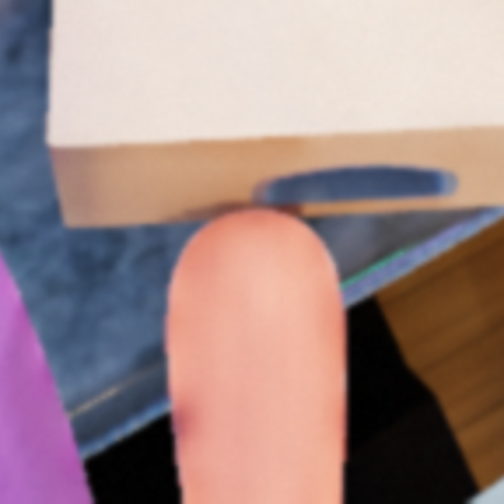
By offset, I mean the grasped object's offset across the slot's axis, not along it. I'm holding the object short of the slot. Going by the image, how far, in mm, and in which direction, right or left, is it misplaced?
13.8 mm, left
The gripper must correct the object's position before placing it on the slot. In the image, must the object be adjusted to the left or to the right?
To the right
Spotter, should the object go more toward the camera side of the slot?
Yes
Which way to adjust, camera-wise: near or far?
Near.
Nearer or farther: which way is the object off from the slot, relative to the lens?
Farther
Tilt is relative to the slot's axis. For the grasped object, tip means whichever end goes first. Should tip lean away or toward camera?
toward
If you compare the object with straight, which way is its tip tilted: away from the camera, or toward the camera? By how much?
Away from the camera, 3 degrees
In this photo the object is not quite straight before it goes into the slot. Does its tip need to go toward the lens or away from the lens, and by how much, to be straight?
Toward the lens, 3°
